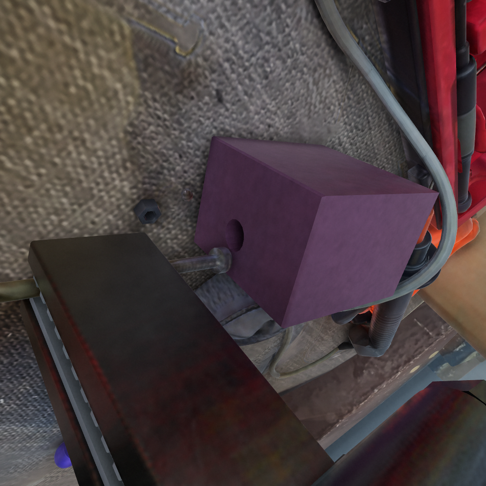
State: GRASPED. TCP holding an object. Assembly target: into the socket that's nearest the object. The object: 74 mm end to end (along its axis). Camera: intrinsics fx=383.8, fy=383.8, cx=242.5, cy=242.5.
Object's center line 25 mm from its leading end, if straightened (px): (138, 271)
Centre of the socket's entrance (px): (234, 235)
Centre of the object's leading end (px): (226, 259)
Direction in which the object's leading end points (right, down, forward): [0.71, -0.08, 0.70]
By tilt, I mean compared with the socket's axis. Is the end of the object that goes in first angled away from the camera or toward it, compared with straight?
away
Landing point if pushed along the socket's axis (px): (227, 259)
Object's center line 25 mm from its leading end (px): (145, 271)
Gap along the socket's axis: 1 mm
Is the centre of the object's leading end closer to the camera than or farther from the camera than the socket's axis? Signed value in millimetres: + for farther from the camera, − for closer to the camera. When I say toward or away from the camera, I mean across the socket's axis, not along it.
5
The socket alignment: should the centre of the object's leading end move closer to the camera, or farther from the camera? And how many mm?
5 mm closer
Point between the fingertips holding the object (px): (91, 280)
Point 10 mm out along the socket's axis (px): (202, 238)
